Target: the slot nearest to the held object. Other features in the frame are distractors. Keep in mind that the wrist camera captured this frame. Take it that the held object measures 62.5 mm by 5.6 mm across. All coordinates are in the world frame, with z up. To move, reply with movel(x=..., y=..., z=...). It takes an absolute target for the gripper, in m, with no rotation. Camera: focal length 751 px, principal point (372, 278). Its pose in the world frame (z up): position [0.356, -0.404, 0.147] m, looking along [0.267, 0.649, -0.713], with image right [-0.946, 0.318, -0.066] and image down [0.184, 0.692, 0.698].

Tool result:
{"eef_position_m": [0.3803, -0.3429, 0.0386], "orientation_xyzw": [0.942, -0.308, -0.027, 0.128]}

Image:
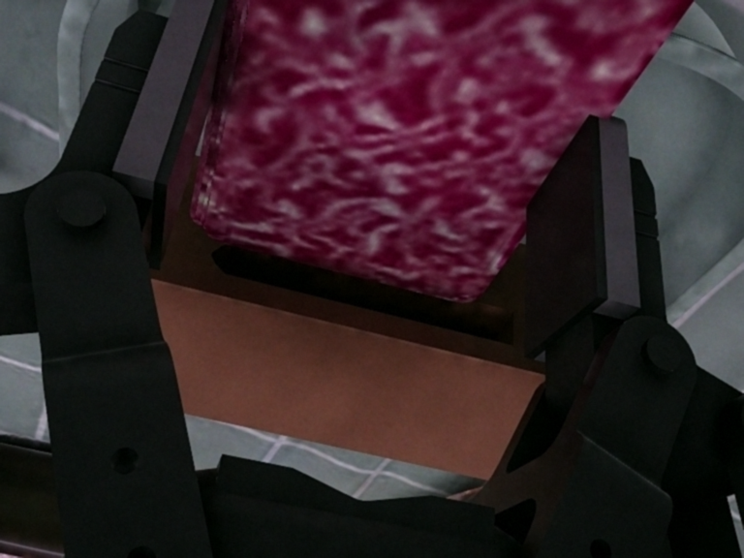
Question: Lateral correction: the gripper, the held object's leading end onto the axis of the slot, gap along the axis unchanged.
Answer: movel(x=0.3738, y=-0.3384, z=0.0395)
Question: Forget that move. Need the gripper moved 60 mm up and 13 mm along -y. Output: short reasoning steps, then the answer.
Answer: Now at [0.3803, -0.3429, 0.0386]
Move by [0.0000, -0.0130, 0.0600]
x: 0.3803 + 0.0000 = 0.3803
y: -0.3429 - 0.0130 = -0.3559
z: 0.0386 + 0.0600 = 0.0986
=> movel(x=0.3803, y=-0.3559, z=0.0986)
